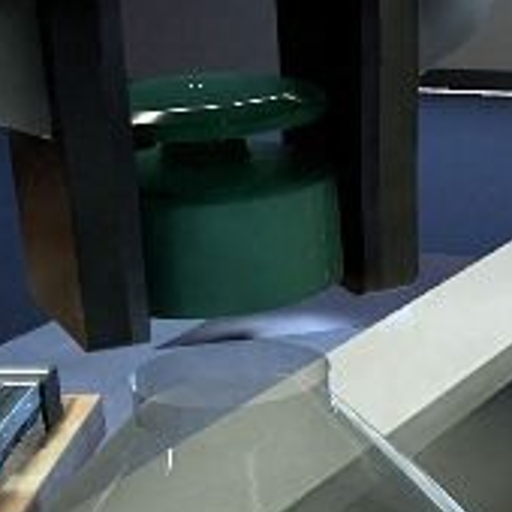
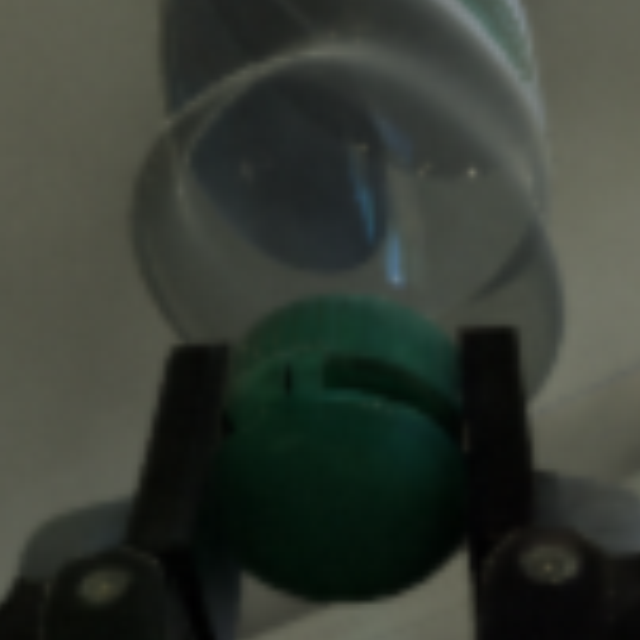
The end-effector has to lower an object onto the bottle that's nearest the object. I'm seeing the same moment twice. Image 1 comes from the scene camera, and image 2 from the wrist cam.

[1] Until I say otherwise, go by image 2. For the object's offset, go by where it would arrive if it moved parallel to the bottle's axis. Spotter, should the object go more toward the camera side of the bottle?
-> No
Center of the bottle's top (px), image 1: (233, 406)
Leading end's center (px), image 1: (216, 279)
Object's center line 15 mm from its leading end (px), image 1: (203, 150)
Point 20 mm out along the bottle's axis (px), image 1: (217, 238)
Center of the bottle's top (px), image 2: (343, 376)
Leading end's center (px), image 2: (346, 400)
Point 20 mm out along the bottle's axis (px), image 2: (337, 468)
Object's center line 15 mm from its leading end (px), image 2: (342, 477)
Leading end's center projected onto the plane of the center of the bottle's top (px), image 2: (350, 340)
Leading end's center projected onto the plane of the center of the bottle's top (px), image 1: (226, 391)

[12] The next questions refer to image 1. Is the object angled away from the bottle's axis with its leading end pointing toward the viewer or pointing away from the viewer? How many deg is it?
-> 1 degree away
